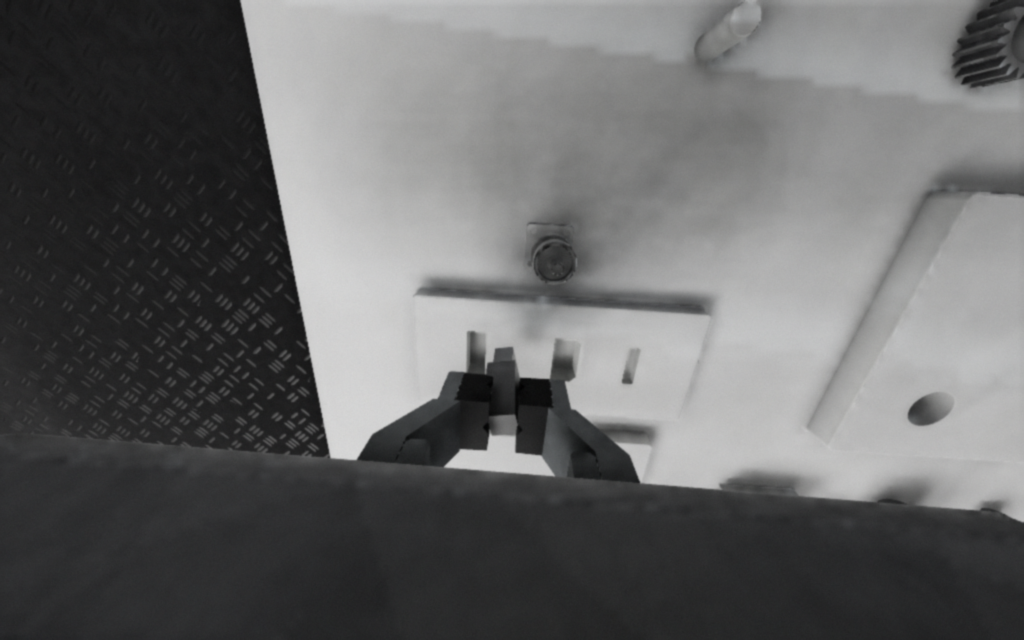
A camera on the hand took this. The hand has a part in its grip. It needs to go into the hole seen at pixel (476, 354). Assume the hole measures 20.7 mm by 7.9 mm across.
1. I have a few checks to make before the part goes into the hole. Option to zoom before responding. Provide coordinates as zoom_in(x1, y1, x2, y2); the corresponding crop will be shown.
zoom_in(410, 260, 600, 450)
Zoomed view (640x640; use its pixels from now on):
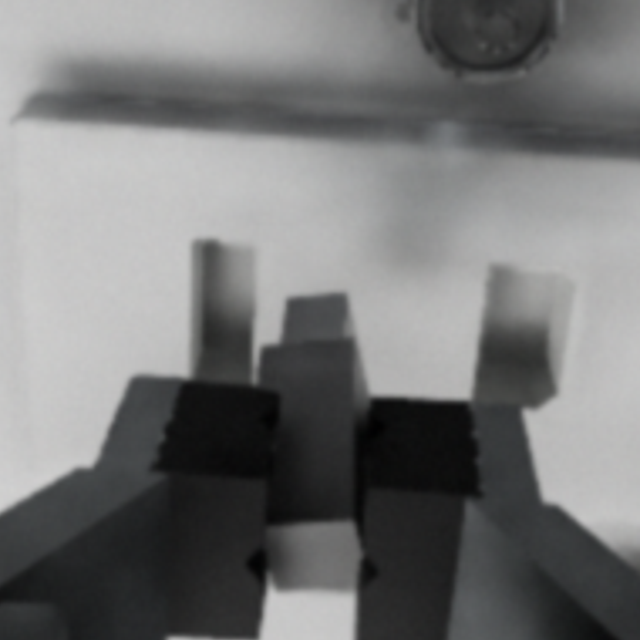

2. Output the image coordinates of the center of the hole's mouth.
[222, 317]

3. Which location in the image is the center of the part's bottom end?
[331, 357]

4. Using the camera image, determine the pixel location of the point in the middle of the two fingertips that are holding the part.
[323, 440]

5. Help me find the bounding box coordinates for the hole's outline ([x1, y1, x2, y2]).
[189, 239, 257, 391]

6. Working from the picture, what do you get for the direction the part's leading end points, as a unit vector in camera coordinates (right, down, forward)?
[0.05, -0.59, 0.81]

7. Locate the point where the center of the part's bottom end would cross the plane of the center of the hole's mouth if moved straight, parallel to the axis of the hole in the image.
[335, 294]

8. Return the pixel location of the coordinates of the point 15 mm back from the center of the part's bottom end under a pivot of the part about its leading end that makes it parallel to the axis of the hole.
[326, 437]

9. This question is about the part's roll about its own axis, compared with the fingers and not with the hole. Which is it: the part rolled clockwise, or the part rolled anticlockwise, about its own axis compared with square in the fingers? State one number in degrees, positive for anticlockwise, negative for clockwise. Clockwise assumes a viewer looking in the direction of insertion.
12.8

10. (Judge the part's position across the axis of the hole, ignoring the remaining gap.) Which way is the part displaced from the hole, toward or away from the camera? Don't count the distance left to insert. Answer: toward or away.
toward

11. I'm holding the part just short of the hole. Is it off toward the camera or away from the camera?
It's off toward the camera.

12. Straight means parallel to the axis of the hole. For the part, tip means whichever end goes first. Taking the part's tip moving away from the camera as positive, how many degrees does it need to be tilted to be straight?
13.5°

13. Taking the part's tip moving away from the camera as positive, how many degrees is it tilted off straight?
-13.5°

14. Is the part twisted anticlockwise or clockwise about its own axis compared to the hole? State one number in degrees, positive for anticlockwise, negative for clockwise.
12.9

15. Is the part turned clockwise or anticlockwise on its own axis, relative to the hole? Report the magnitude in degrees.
12.9° anticlockwise
